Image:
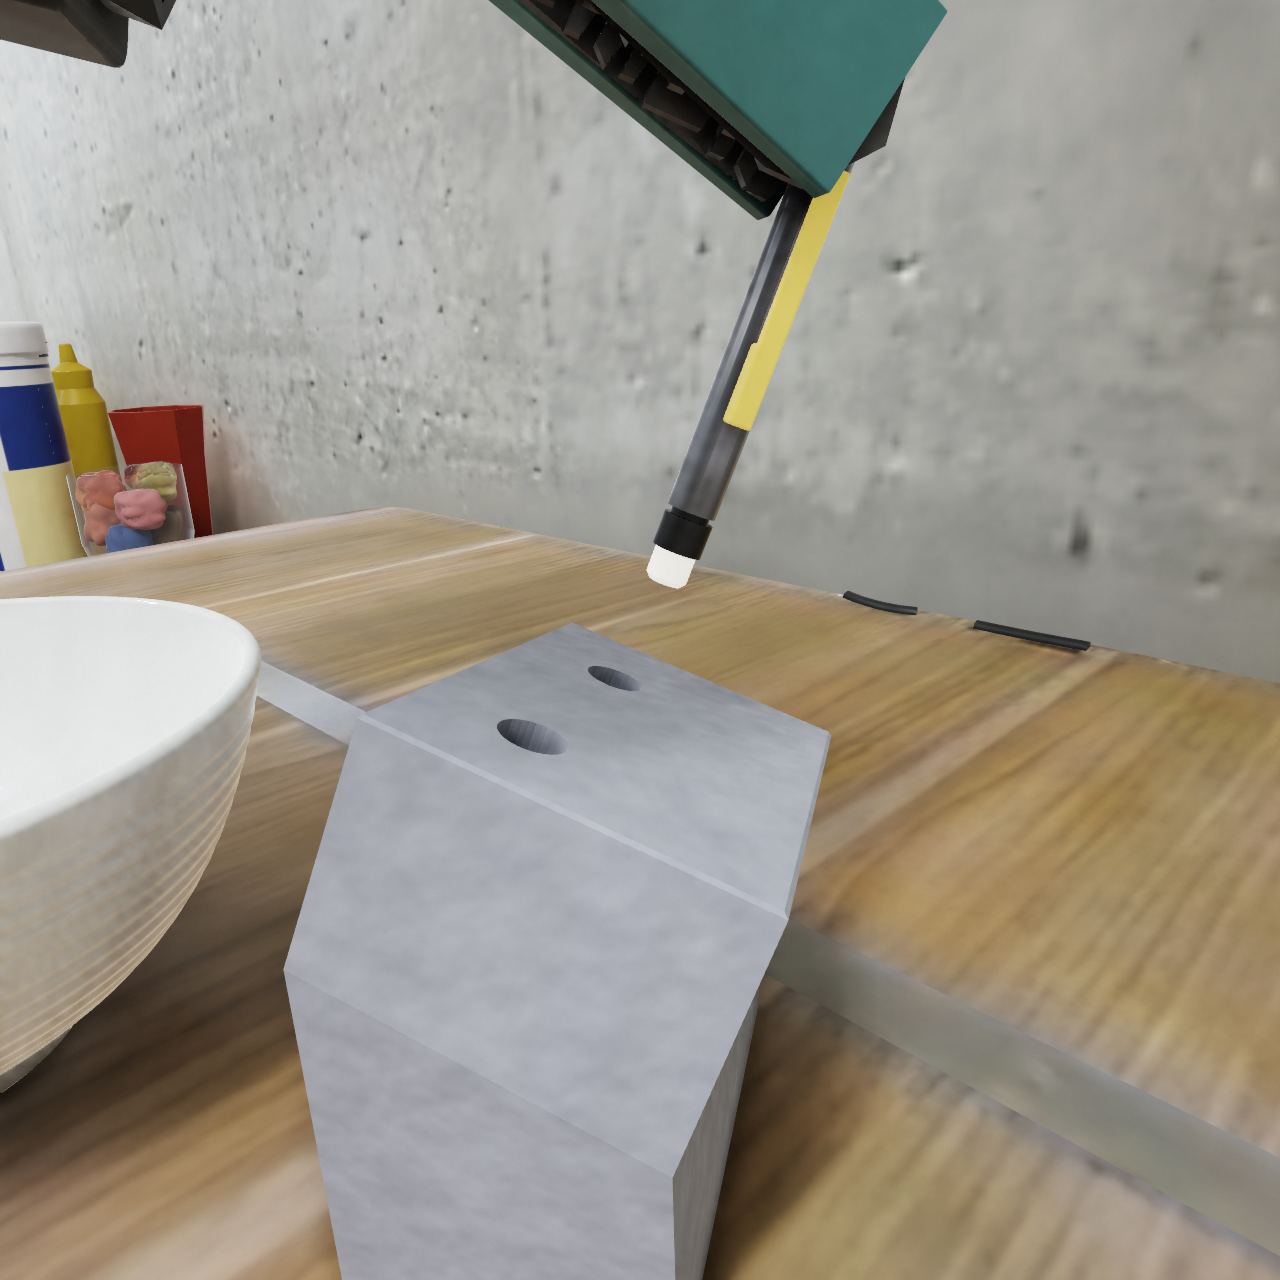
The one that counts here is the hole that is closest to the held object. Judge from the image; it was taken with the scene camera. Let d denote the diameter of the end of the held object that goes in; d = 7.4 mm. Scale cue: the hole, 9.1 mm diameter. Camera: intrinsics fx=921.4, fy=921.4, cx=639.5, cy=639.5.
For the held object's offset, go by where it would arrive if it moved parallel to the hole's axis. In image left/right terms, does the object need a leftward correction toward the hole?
Yes

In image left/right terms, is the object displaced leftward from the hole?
No

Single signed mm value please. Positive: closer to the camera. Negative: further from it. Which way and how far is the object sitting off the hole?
5.7

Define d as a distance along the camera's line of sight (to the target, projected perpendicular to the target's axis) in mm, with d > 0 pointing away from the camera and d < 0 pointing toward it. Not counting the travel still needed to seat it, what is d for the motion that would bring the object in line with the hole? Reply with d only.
5.7

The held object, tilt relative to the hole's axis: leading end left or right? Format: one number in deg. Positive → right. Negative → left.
-1
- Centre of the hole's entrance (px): (614, 678)
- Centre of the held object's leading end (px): (664, 582)
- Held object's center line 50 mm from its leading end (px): (796, 238)
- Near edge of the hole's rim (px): (611, 686)
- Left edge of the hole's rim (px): (587, 668)
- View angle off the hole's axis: 73 deg
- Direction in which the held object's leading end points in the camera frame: [-0.35, 0.91, 0.23]
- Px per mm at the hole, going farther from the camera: 1.9
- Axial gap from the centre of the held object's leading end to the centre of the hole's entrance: 18.2 mm
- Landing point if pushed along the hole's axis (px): (623, 693)
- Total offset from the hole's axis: 6.0 mm
